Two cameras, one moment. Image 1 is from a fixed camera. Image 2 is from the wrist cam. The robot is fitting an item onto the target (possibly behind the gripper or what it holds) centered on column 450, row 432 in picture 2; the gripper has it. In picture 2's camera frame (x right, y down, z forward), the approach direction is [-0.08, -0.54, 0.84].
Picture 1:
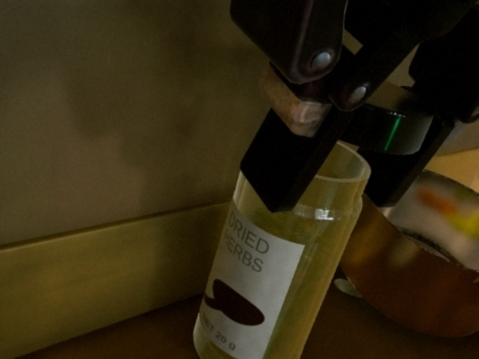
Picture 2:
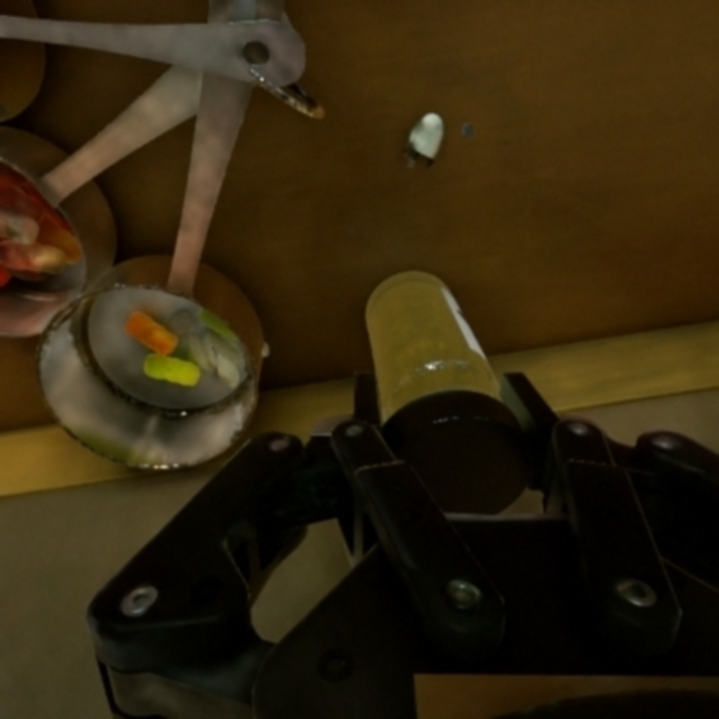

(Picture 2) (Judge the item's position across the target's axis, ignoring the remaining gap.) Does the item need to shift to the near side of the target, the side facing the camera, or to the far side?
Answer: far
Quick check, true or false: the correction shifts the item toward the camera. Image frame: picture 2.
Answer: False
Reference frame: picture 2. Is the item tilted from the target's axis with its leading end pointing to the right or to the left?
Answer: right
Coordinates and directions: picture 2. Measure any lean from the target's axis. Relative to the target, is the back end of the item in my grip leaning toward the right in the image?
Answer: No
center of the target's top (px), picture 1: (313, 152)
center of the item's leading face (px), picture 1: (350, 122)
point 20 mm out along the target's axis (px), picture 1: (333, 94)
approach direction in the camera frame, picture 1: [-0.26, 0.86, 0.43]
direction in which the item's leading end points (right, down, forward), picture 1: [-0.28, 0.87, 0.41]
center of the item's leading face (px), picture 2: (447, 448)
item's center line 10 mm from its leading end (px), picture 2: (454, 473)
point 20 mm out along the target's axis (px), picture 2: (466, 477)
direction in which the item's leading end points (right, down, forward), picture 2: [-0.04, -0.55, 0.83]
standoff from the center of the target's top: 13.5 mm
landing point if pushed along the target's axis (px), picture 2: (438, 419)
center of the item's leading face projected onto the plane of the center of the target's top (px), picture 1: (336, 160)
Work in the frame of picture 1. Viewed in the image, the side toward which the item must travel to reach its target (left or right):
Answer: Left
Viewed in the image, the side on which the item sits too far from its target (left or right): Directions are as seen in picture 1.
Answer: Right
